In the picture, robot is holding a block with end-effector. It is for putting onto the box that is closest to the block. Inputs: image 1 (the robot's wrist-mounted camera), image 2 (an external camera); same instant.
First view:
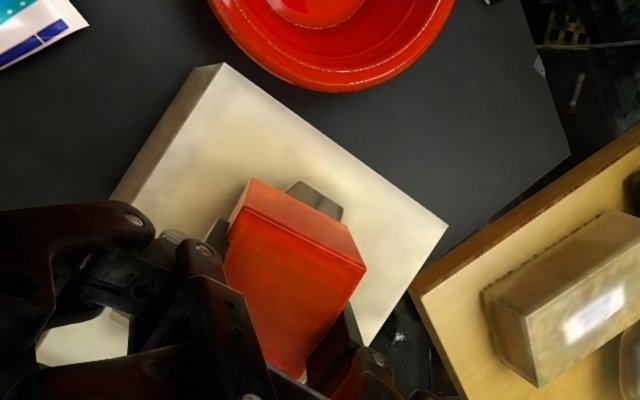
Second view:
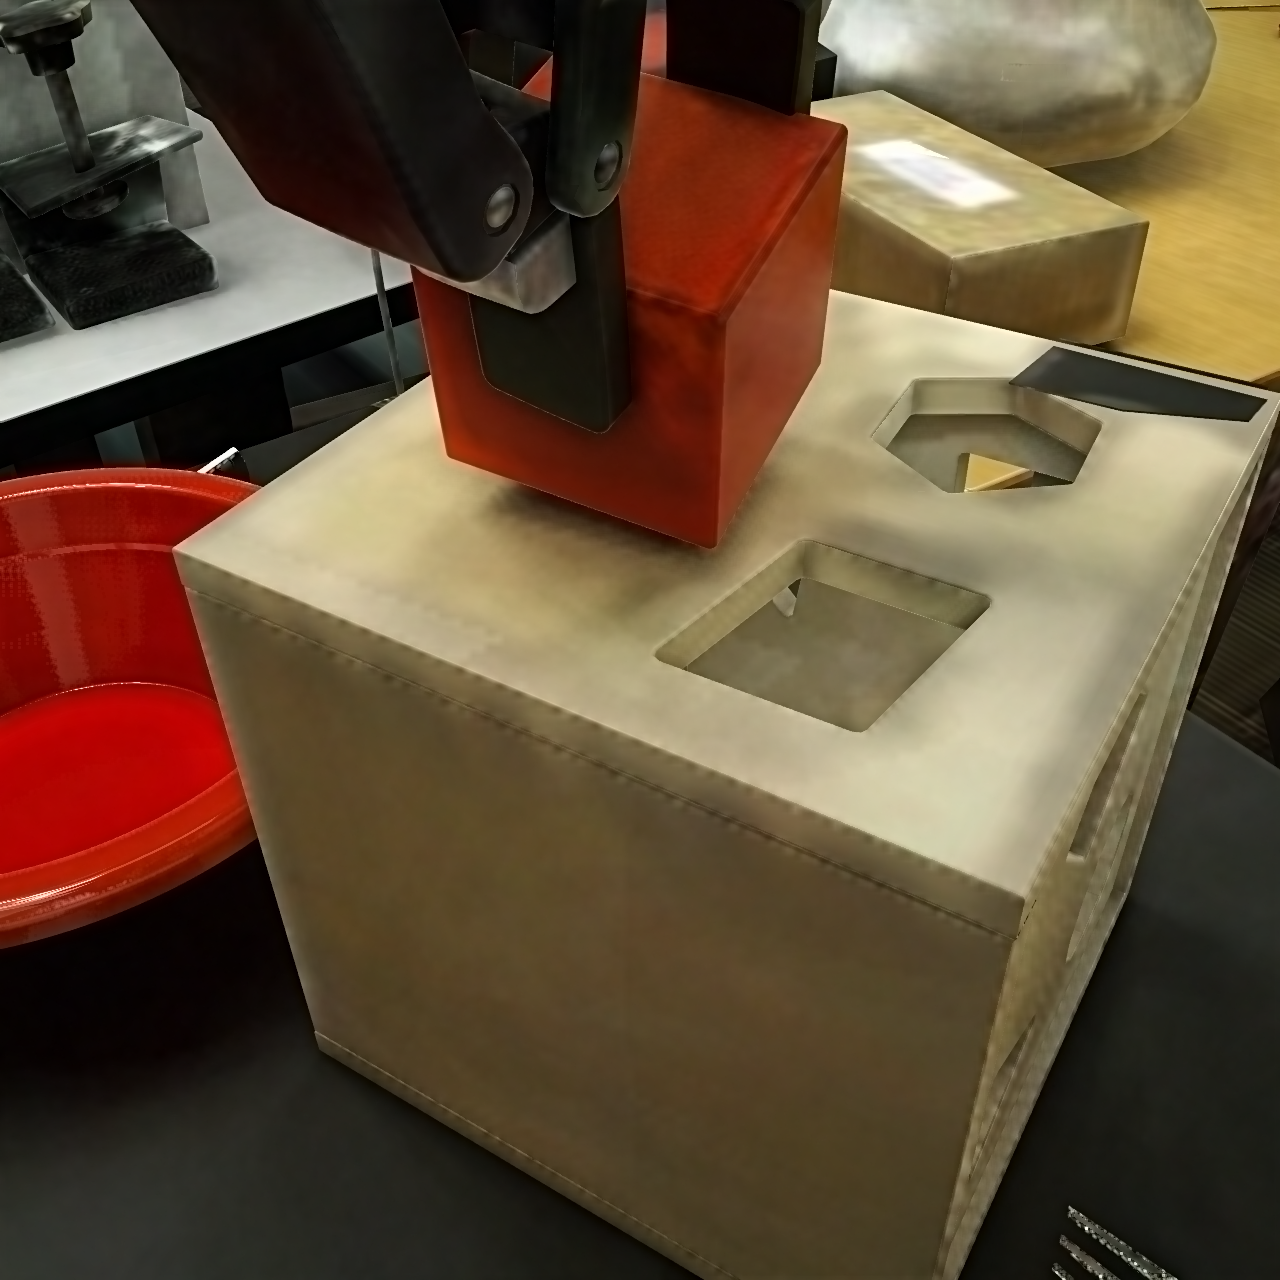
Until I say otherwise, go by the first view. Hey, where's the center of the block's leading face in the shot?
[274, 249]

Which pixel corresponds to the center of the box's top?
[267, 284]

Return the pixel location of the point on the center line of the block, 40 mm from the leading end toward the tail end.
[272, 290]

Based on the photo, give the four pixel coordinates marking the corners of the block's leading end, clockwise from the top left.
[252, 175], [348, 226], [294, 316], [199, 272]

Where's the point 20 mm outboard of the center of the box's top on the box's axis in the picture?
[279, 304]

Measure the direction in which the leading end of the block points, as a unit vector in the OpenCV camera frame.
[-0.08, -0.25, 0.97]

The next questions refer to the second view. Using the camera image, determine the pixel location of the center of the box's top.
[764, 464]

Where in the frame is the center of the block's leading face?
[637, 410]

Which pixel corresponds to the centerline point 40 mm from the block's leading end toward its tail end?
[632, 207]

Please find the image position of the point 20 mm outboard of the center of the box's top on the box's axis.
[768, 358]

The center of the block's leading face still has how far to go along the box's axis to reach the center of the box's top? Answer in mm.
11.2 mm

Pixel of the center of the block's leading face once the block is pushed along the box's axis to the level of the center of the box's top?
[639, 468]

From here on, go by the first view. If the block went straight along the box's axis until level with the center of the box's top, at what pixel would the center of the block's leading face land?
[268, 240]

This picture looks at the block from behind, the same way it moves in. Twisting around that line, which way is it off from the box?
Counterclockwise.

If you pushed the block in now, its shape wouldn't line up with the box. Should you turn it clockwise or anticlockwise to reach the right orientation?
Turn it clockwise.

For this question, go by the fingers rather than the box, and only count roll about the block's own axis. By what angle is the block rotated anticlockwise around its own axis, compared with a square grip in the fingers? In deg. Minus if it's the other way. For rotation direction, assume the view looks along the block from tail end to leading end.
7

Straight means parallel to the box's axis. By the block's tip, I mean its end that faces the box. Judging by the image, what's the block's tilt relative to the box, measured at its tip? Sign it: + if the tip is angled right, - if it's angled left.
15°

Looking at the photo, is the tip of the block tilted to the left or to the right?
To the right.

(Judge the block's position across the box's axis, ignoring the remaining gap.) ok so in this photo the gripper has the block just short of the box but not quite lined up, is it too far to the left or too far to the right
too far to the right

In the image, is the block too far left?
No

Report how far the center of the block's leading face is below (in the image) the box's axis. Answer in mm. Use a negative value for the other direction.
-21.3

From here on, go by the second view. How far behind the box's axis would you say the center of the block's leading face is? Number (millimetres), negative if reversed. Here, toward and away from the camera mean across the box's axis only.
-1.6
